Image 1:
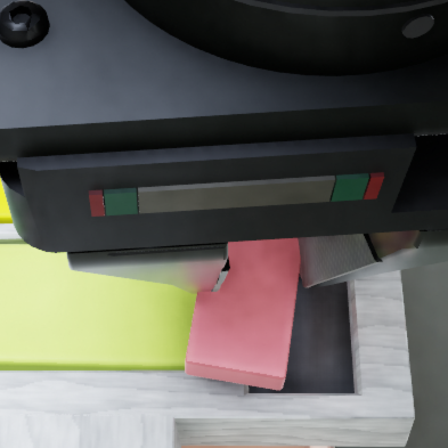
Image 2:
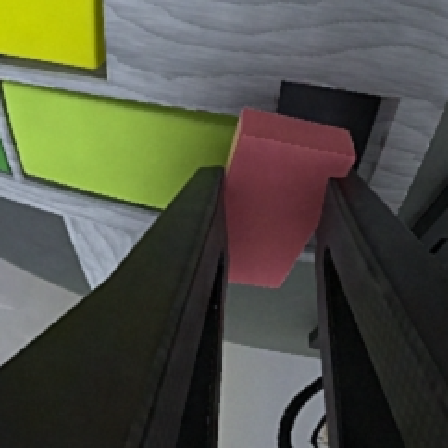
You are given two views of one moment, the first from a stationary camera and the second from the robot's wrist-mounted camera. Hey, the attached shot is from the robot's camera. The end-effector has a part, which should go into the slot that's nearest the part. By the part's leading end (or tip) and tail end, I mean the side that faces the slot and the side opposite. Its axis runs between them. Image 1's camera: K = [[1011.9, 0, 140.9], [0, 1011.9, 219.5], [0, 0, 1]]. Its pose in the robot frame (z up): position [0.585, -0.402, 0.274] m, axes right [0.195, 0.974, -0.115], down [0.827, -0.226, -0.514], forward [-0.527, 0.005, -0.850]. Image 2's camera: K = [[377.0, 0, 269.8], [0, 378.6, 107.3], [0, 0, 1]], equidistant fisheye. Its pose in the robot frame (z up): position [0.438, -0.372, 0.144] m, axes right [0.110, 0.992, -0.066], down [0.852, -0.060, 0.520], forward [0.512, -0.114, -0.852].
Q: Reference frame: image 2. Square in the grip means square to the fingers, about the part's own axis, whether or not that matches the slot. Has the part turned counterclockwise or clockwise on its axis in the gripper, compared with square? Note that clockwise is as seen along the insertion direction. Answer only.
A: Clockwise

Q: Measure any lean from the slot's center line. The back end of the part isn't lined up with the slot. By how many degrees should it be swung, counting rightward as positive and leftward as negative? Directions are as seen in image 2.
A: -5°

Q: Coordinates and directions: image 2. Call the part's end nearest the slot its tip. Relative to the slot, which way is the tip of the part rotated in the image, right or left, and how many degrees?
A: Left, 5 degrees

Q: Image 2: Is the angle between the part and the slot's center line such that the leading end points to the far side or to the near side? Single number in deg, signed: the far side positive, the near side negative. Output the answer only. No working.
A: -3

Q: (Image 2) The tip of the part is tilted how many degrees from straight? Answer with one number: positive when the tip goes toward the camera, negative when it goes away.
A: +3°

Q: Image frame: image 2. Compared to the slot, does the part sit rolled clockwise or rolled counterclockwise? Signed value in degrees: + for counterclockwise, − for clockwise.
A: -8

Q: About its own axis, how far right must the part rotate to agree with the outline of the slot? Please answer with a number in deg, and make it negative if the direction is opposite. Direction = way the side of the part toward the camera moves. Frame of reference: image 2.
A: -8
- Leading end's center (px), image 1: (248, 284)
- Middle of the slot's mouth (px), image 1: (298, 288)
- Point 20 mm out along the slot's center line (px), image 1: (300, 240)
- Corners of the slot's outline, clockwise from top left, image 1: (243, 195), (346, 193), (360, 393), (245, 393)
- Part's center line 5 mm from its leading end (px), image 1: (249, 273)
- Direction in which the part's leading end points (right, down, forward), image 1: [0.03, 0.48, 0.87]
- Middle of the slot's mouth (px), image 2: (315, 184)
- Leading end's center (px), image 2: (264, 201)
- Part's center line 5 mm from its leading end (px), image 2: (264, 220)
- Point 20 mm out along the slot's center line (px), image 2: (317, 262)
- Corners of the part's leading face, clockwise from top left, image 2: (242, 104), (350, 128), (278, 263), (201, 251)
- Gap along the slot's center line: 5.3 mm
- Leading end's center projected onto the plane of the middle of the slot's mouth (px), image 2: (266, 183)
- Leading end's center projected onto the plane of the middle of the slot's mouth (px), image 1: (248, 295)

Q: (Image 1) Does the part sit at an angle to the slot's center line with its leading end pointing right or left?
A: Left
